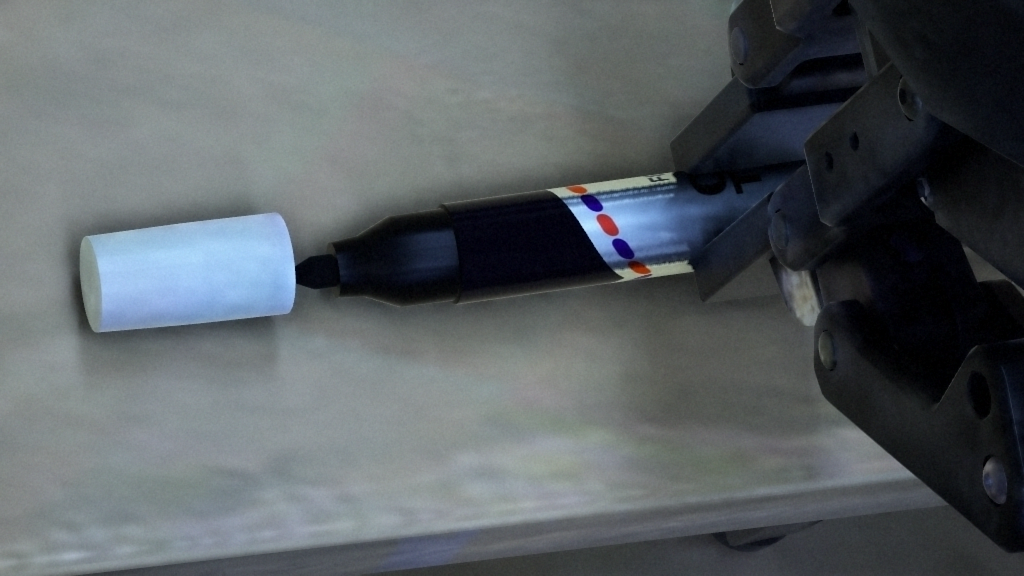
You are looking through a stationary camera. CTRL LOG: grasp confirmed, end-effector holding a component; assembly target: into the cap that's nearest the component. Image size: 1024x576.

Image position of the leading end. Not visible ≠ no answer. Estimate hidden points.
[289, 276]
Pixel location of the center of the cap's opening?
[280, 263]
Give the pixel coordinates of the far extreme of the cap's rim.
[268, 264]
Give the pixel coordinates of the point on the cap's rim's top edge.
[275, 213]
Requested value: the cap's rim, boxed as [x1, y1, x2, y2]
[267, 213, 295, 312]
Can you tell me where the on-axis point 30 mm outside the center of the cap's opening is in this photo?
[480, 240]
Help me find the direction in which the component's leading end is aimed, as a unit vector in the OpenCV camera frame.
[-0.95, 0.13, -0.27]
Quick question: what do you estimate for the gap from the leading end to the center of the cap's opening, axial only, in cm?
0.1 cm
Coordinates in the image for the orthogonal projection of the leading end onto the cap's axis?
[290, 262]
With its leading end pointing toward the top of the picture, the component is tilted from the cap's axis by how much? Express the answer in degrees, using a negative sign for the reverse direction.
-1
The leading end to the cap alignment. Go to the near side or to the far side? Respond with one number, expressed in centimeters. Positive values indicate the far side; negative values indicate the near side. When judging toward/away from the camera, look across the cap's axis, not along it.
-0.1
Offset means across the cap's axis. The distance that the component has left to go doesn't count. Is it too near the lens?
No
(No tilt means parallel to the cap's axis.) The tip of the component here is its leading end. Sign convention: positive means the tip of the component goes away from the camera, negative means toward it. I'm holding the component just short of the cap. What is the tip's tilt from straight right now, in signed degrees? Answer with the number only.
4
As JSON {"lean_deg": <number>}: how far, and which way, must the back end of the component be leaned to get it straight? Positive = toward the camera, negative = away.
{"lean_deg": -4}
